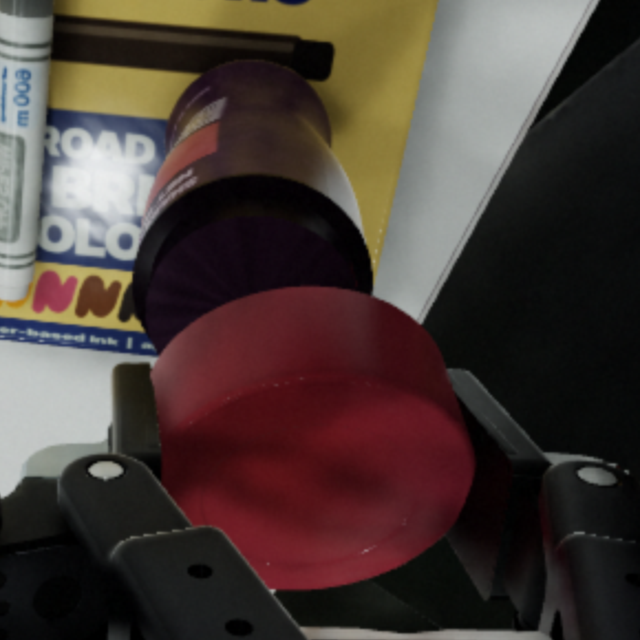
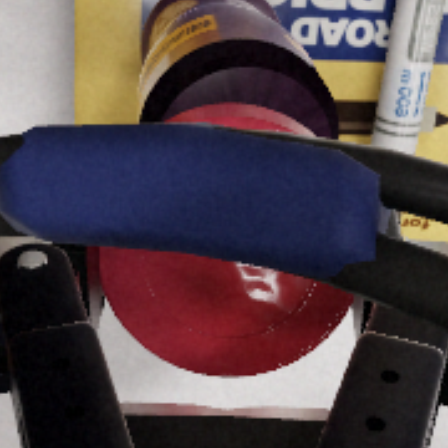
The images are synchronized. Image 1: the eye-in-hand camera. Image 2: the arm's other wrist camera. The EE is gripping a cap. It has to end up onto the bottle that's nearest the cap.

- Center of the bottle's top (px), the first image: (251, 314)
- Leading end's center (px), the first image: (292, 404)
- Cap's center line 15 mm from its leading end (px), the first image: (303, 472)
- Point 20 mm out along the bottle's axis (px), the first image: (252, 367)
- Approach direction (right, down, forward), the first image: [0.11, -0.52, 0.85]
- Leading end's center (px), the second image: (230, 226)
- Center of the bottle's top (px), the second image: (243, 155)
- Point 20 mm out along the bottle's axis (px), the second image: (253, 186)
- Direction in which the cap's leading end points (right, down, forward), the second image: [0.02, -0.23, 0.97]
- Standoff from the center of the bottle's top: 34.9 mm
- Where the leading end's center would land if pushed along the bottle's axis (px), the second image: (217, 165)
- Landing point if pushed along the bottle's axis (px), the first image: (283, 305)
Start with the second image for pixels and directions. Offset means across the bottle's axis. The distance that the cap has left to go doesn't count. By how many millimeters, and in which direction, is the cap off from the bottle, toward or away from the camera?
0.9 mm away from the camera
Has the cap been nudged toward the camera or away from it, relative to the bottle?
Away from it
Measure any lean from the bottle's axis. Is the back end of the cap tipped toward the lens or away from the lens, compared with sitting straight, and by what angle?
Toward the lens, 11°
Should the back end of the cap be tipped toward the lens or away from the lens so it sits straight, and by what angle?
Away from the lens, 11°
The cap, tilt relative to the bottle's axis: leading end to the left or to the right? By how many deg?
Right, 3°
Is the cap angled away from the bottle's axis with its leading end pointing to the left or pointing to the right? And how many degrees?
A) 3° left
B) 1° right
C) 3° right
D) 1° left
C
